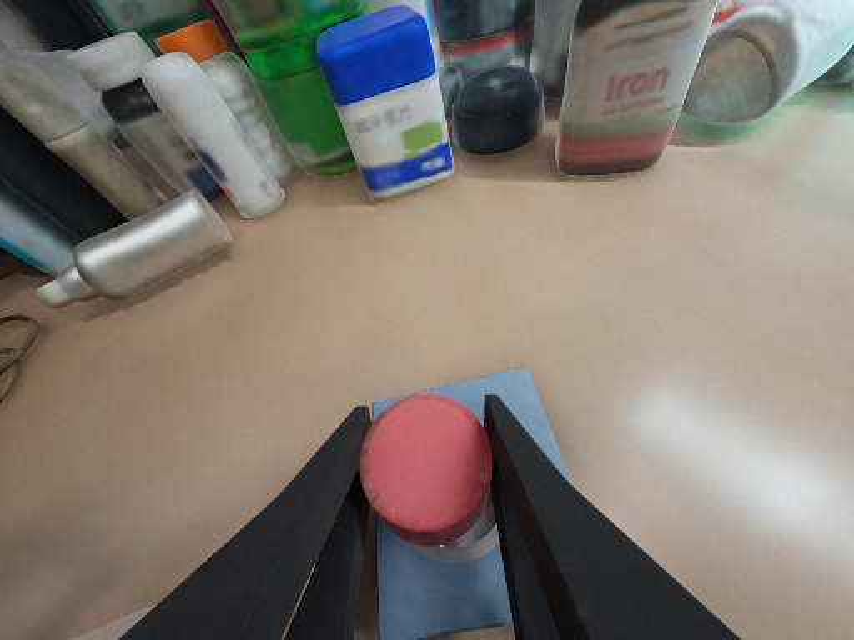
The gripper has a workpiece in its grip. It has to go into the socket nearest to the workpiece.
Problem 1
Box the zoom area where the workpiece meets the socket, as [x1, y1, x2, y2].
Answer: [330, 390, 540, 600]
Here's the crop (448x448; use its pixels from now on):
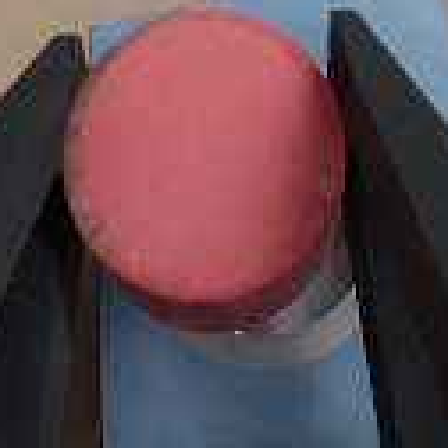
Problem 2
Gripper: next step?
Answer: Tilt the workpiece's rear end 9° left and 4° toward the bottom of the picture, pivoting on its leading end. Shift the workpiece 3 mm right and 1 mm toward the top of the picture. Then push it straight in.
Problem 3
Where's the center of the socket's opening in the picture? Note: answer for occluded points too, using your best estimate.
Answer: (257, 194)
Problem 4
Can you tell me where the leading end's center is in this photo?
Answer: (212, 180)
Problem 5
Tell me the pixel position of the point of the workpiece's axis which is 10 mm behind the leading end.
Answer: (206, 155)
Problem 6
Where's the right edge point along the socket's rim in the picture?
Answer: (375, 189)
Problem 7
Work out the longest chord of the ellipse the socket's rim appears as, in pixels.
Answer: 258
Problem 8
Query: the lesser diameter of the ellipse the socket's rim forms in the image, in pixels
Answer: 229
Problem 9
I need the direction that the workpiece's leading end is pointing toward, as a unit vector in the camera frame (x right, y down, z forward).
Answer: [0.08, 0.66, 0.75]
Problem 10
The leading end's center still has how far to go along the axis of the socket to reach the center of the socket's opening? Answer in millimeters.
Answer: Hard to tell when looking along the axis: roughly 14 to 26 mm. A look from the side would help.
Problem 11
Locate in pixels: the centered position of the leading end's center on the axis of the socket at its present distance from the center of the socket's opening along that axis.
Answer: (236, 171)
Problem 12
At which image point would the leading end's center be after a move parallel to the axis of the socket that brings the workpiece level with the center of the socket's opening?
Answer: (236, 202)
